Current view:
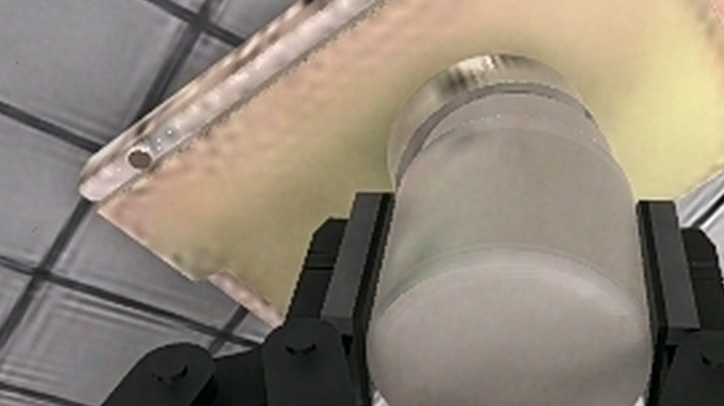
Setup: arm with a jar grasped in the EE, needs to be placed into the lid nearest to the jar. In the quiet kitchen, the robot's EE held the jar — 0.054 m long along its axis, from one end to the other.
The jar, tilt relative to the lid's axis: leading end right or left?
Right
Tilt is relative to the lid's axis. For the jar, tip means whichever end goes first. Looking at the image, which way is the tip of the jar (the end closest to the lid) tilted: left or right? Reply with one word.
right
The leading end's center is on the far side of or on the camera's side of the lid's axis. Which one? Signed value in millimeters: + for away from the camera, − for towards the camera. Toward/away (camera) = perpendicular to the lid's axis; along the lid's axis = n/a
-3.5
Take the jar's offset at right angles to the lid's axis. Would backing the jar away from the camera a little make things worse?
No
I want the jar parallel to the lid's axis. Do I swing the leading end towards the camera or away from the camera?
Towards
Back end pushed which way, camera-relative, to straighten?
Away from the camera.
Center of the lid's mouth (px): (502,176)
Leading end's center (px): (517,179)
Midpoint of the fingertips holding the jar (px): (513,246)
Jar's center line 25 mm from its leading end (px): (513,257)
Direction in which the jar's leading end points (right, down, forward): [0.03, -0.61, 0.79]
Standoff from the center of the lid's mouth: 7.5 mm
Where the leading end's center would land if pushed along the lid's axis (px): (508,160)
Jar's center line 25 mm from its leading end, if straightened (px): (550,255)
